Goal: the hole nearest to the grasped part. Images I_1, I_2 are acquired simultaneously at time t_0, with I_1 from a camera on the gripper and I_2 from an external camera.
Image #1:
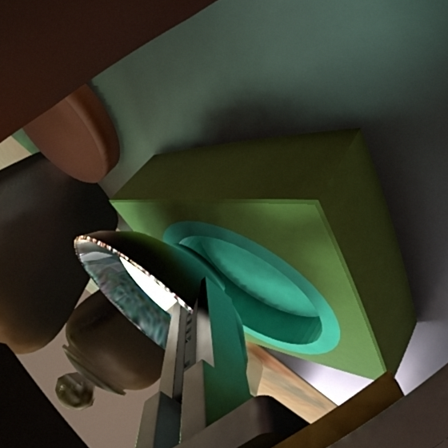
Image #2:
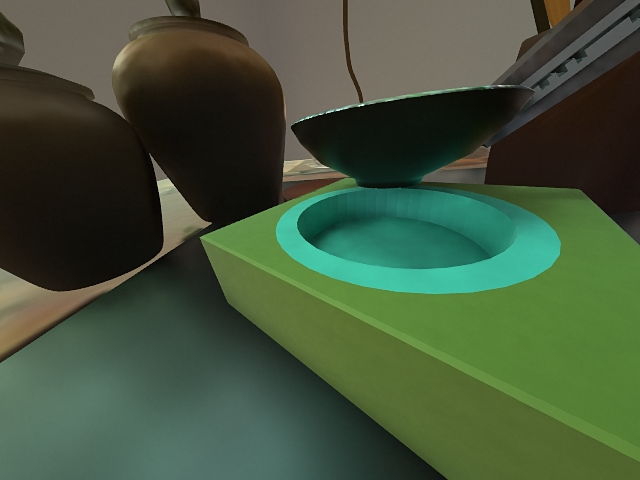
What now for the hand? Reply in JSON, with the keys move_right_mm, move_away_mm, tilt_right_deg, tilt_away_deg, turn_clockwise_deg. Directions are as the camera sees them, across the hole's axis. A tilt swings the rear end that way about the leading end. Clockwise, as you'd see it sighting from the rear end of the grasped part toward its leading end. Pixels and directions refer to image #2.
{"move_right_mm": 1.8, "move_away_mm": -24.4, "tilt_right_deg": 1, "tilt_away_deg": -3, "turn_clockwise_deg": 0}
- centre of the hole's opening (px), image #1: (245, 295)
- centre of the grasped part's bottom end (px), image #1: (196, 268)
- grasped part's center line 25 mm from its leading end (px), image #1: (157, 314)
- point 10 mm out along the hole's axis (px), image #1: (233, 313)
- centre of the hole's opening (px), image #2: (389, 212)
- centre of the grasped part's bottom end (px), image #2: (387, 182)
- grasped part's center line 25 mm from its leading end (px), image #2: (390, 122)
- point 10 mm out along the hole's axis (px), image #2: (391, 186)
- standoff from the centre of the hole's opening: 5.9 mm
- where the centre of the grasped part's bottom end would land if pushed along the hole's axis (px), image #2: (386, 194)
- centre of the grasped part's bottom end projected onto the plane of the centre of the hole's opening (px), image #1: (204, 258)
